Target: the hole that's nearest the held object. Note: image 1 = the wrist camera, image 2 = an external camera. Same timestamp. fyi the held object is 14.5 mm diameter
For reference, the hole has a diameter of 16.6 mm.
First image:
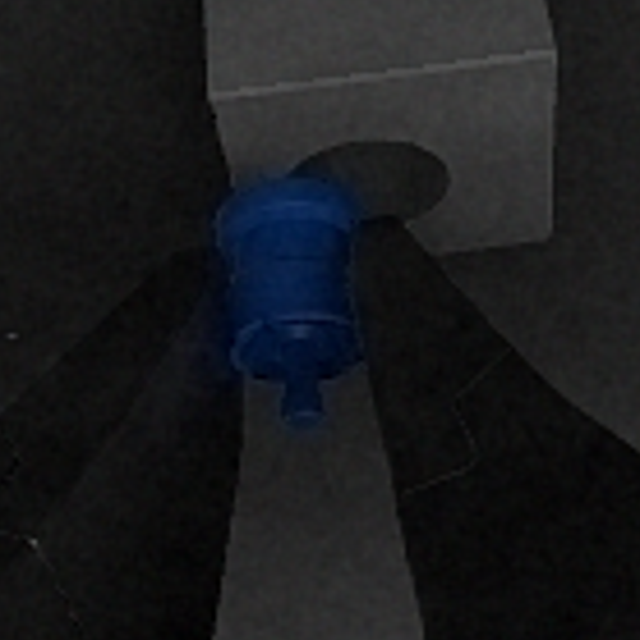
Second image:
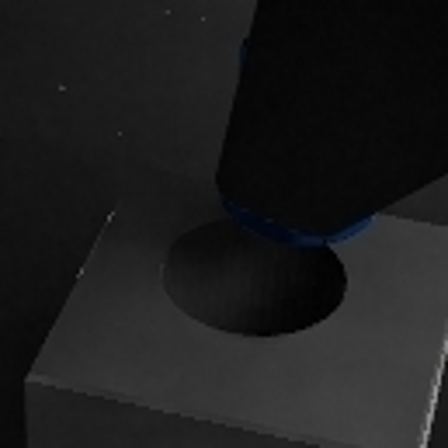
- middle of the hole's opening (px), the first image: [365, 188]
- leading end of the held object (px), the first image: [290, 216]
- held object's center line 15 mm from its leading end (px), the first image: [299, 351]
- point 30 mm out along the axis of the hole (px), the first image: [395, 464]
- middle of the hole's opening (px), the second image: [253, 274]
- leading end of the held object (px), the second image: [298, 199]
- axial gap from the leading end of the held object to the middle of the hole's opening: 3.6 mm
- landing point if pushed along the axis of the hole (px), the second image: [294, 230]
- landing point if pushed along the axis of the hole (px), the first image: [288, 185]
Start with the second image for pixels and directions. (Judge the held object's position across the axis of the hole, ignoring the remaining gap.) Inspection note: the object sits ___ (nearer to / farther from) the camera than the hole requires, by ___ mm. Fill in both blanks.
Farther from, 7.0 mm
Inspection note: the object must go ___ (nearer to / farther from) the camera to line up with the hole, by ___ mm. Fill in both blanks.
Nearer to, 7.0 mm
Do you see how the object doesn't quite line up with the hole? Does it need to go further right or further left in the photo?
It needs to go further left.
